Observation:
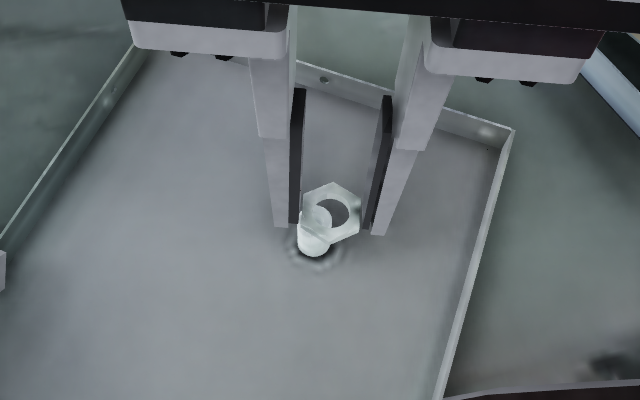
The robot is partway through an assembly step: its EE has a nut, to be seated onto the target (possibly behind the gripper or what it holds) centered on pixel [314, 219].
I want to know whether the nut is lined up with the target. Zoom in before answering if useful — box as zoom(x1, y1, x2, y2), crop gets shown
zoom(270, 170, 380, 280)
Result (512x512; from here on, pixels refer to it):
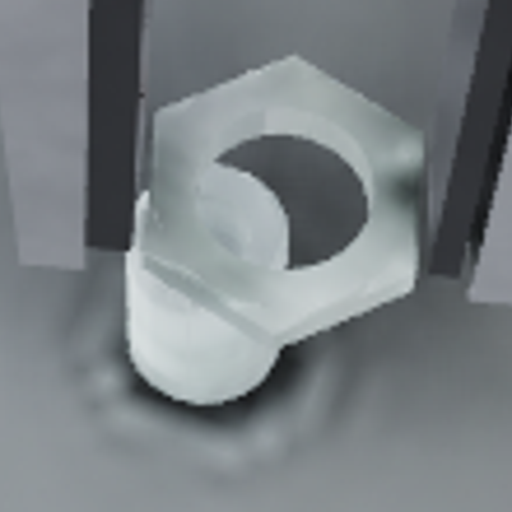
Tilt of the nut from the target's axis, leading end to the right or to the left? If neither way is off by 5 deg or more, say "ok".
ok
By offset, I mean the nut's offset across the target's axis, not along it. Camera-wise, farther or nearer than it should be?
Nearer
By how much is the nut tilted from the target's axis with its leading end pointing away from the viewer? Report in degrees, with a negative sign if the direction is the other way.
0
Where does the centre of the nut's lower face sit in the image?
(281, 212)
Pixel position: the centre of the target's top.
(208, 231)
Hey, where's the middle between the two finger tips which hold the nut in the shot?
(282, 189)
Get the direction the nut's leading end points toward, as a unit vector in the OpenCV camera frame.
[-0.03, 0.46, 0.89]
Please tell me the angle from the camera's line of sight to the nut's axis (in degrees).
26 deg
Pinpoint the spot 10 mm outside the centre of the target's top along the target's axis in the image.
(211, 165)
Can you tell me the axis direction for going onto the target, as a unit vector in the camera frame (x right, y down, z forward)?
[-0.02, 0.46, 0.89]
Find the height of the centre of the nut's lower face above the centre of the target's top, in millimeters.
9.4 mm
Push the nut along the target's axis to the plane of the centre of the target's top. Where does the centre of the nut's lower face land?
(276, 273)
